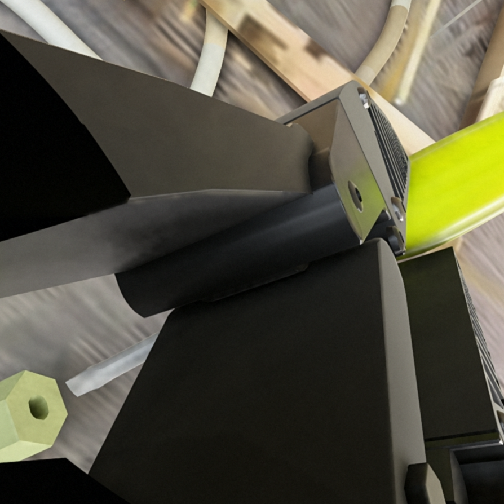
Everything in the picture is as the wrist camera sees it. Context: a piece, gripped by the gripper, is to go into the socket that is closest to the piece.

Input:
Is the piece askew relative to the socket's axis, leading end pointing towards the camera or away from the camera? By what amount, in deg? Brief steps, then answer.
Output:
If it were straight, the piece would be seen about 53° from end-on
It's seen about 60° from end-on
Its rear end leans 60 - 53 = 7° away from the camera, so its leading end points towards the camera
Answer: 7° towards

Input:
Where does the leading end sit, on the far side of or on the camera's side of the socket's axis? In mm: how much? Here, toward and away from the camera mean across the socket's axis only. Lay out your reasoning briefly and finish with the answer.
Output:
Leading end at (71,389), socket at (38,407)
Gap along the axis ≈ 8.3 mm
Pushed straight in, it lands at (46,400)
Its miss has a component of 9.6 px away from the camera
Scale that way ≈ 2.79 px/mm
Offset = 9.6 / 2.79 = 3.4 mm
Answer: 3.4 mm to the far side

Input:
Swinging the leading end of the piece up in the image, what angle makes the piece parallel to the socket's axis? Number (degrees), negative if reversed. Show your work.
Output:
Leading end at (71,389)
50 mm back along its center line: (229,306)
If it were straight, that would be at (228,317)
The difference has a component of 10.2 px up in the image
At about 3.68 px/mm, that's 10.2 / 3.68 = 2.8 mm
Its rear end leans asin(2.8 / 50) = 3° that way, so its leading end points down in the image
Answer: +3
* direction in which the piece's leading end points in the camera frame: [-0.88, 0.47, -0.01]
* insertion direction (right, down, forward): [-0.89, 0.43, 0.12]
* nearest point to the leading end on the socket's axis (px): (64,395)
